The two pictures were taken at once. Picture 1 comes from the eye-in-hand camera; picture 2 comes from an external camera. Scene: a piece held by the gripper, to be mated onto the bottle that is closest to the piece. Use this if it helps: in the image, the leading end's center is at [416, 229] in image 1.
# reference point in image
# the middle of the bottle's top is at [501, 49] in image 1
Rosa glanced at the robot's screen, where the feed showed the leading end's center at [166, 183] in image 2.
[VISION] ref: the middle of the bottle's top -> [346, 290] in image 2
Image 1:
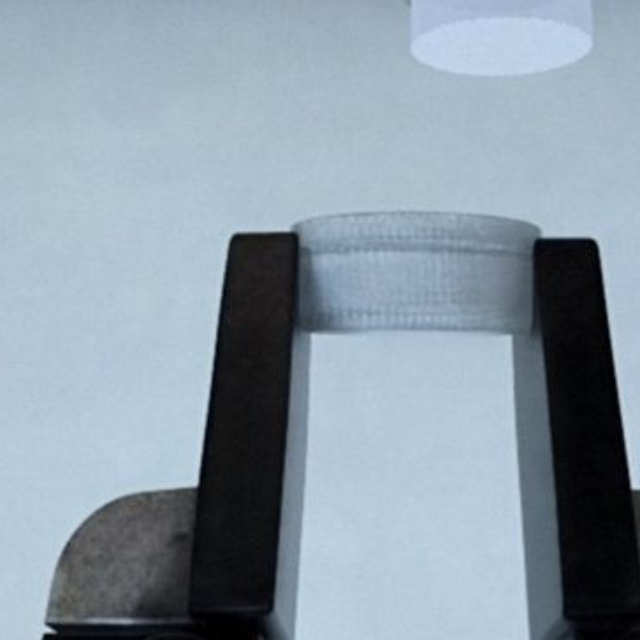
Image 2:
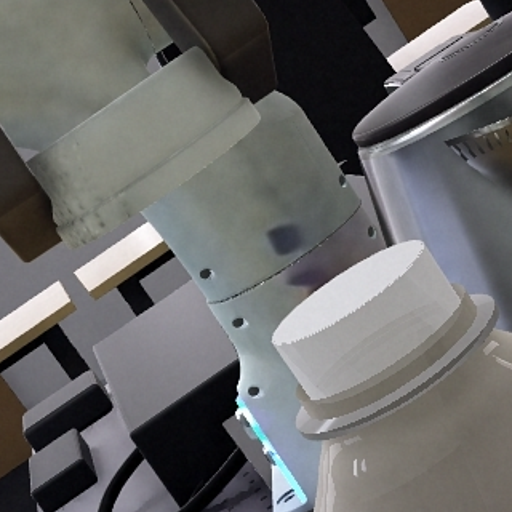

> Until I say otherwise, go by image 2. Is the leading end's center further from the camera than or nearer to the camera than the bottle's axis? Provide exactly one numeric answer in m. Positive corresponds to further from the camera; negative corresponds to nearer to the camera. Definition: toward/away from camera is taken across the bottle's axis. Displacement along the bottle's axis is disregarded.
+0.0031
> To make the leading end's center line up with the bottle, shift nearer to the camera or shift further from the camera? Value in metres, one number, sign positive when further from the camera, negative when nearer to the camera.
-0.0031
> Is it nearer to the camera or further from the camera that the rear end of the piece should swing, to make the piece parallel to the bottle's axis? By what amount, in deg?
1° further
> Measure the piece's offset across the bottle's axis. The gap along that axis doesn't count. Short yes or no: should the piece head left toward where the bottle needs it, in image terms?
No
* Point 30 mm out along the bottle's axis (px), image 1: [507, 295]
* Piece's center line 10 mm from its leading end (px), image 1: [415, 319]
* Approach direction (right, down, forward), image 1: [-0.01, -0.98, 0.22]
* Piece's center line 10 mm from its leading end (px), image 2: [117, 114]
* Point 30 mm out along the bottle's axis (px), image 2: [209, 83]
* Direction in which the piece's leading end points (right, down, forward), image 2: [0.55, 0.80, 0.22]
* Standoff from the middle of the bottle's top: 0.0228 m
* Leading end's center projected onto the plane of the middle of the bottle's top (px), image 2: [270, 335]
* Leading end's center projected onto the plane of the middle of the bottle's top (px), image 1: [415, 37]
